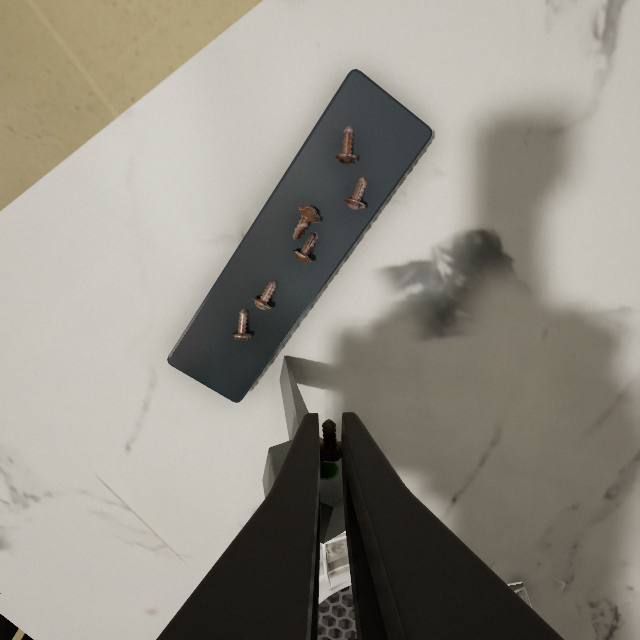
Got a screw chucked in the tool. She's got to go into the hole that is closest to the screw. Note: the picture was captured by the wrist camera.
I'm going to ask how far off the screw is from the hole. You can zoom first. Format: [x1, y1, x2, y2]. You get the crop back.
[230, 400, 420, 590]
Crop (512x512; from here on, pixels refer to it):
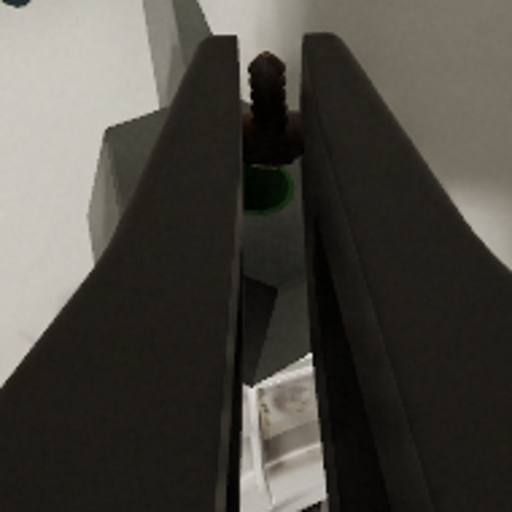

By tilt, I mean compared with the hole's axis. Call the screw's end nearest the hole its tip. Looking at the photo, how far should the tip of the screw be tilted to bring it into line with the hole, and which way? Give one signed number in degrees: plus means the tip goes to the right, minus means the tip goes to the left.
-13.3°

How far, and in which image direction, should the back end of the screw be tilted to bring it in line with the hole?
13.3° to the right

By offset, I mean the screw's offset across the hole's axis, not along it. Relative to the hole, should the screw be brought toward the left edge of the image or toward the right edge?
It should be brought toward the left edge.

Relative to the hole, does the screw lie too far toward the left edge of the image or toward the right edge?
It lies too far toward the right edge.

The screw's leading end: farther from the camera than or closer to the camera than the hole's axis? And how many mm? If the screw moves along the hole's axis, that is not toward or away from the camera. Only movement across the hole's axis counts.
Closer, 9.2 mm

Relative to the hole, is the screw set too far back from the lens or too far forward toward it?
Too far forward toward the lens, 9.2 mm.

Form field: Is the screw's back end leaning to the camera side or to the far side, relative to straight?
The back end leans 9.5° to the camera side.

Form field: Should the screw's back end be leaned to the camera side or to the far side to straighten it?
The back end should be leaned 9.5° to the far side.

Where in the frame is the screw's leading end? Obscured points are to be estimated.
(270, 150)

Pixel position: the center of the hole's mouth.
(242, 178)

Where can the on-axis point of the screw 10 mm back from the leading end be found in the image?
(265, 62)

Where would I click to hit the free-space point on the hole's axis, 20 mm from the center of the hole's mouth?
(286, 4)

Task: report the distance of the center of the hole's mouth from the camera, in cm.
13.0 cm

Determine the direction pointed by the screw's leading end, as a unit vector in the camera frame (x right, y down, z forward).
[0.05, 0.89, 0.46]

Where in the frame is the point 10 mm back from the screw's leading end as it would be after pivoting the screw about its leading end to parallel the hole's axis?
(295, 55)

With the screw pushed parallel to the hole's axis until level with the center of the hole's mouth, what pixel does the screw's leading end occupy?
(246, 244)
